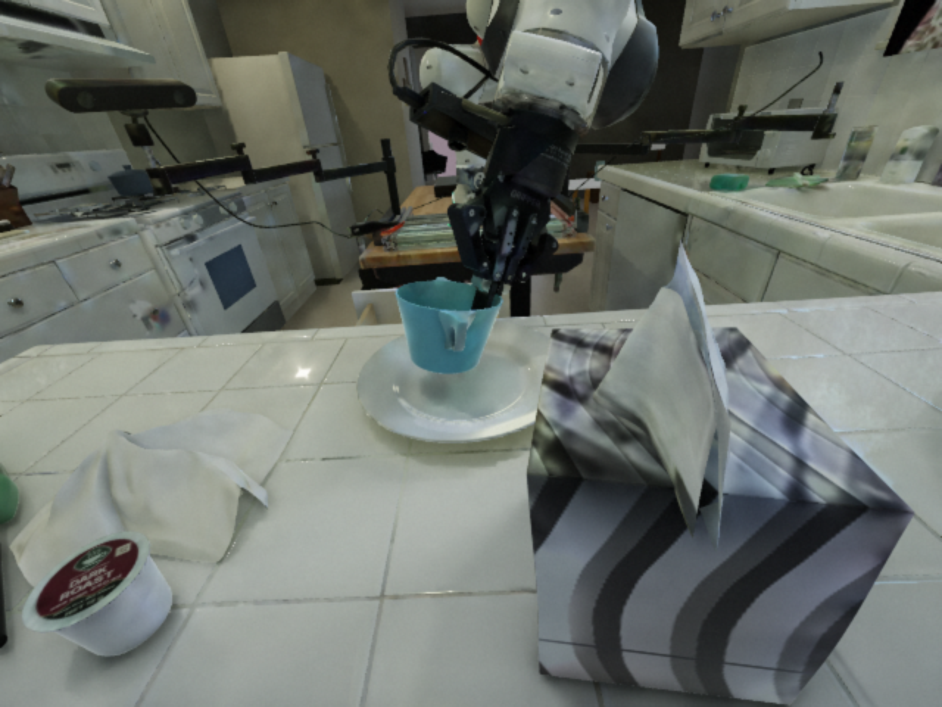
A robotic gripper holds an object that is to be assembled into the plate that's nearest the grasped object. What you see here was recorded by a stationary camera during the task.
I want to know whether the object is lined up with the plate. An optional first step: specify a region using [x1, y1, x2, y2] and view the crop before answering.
[190, 130, 630, 570]
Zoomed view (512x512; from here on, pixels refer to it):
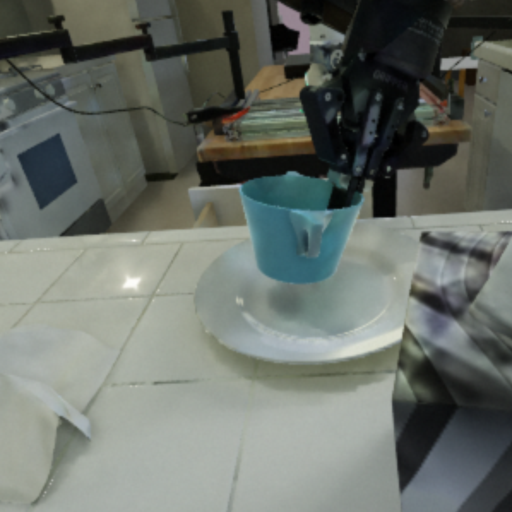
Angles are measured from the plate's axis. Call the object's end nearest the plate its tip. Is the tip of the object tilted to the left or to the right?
The tip is tilted to the left.
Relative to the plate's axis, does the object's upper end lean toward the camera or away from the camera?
away
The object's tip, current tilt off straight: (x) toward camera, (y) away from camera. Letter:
x
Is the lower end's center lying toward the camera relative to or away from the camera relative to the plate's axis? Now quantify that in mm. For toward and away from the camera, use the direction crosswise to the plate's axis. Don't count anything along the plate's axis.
Unclear from this view: probably between 10.0 mm toward and 2.0 mm away. I'd look again from closer, or from another side.
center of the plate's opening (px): (318, 274)
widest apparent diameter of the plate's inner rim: 238 px
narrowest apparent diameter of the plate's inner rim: 132 px
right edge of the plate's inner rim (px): (432, 262)
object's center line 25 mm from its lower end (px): (298, 239)
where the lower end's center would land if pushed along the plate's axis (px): (297, 278)
